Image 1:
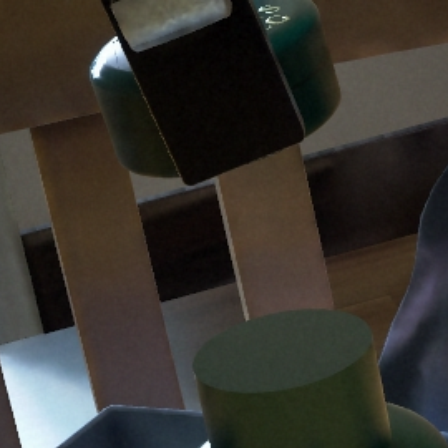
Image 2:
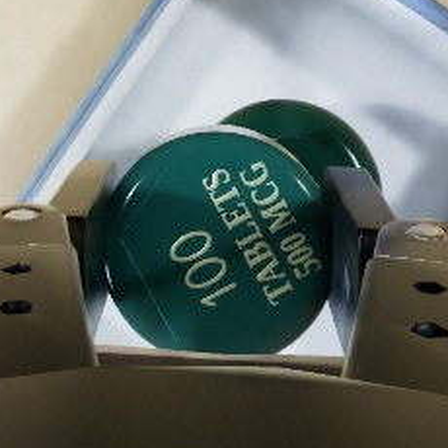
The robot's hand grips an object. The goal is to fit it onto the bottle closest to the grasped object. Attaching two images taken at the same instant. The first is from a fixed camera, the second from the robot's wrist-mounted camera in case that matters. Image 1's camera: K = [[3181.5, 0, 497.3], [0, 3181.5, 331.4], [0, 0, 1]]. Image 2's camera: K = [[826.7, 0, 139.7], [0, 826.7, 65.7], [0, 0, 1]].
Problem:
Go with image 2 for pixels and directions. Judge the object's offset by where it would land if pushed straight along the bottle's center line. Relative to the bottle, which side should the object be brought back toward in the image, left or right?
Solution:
Right
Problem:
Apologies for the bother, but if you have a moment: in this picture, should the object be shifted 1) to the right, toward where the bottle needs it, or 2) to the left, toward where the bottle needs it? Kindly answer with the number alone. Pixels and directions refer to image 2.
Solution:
1
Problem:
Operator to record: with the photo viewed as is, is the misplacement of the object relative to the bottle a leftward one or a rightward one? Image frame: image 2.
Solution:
Leftward
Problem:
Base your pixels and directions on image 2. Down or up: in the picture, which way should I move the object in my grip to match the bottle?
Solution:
up
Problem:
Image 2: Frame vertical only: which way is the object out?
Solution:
Toward the bottom
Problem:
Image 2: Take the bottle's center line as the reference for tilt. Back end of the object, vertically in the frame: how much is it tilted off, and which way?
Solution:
5°, down
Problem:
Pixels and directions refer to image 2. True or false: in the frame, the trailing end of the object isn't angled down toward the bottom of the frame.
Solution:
False
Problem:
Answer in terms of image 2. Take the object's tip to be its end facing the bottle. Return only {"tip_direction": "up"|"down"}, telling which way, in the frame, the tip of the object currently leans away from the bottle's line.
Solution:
{"tip_direction": "up"}
